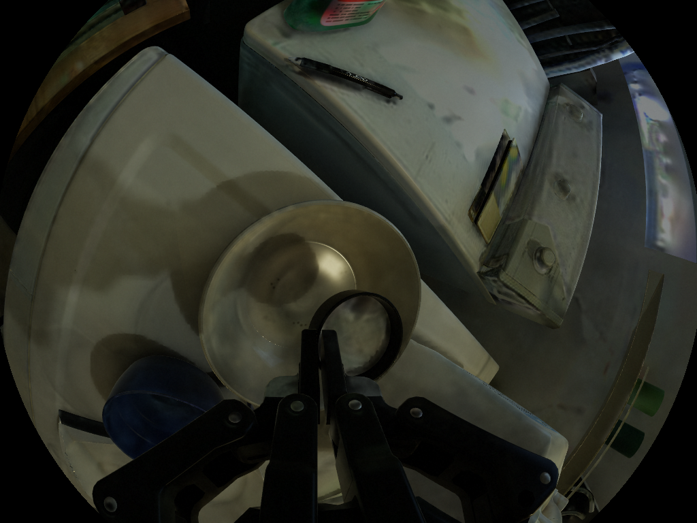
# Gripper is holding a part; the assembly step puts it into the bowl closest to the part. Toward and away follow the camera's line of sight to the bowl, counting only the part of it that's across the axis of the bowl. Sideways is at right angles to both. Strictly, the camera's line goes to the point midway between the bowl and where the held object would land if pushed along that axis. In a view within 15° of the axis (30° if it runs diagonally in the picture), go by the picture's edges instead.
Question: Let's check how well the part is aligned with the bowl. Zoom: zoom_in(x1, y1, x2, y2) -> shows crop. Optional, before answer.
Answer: zoom_in(110, 100, 500, 490)
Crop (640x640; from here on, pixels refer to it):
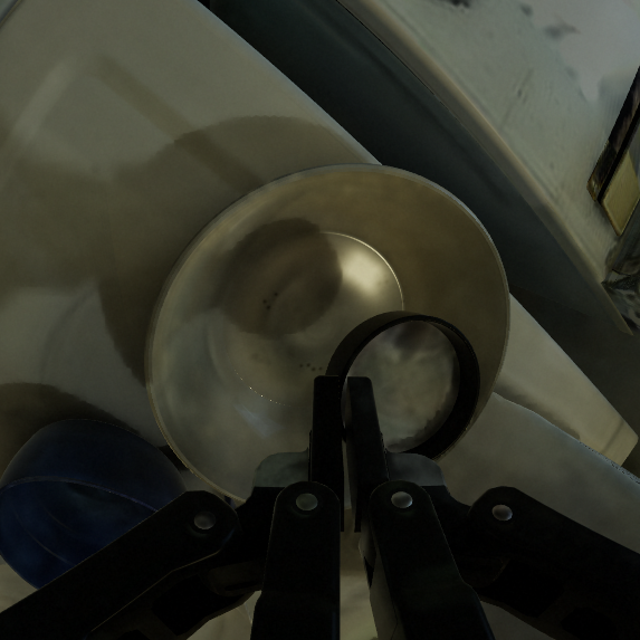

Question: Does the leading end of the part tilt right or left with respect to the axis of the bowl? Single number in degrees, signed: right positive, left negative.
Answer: -8

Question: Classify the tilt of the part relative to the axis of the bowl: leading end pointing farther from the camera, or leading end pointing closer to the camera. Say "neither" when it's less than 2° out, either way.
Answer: Farther

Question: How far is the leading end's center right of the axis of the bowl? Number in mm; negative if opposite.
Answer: 7.7

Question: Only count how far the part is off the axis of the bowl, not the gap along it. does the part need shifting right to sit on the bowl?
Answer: no
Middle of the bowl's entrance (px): (355, 373)
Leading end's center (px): (395, 385)
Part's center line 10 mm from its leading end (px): (410, 394)
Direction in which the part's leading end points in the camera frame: [-0.44, -0.01, 0.90]

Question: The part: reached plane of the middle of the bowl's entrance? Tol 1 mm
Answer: No
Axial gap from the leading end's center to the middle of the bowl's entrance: 14.0 mm
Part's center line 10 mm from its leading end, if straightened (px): (410, 400)
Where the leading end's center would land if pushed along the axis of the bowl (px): (377, 366)
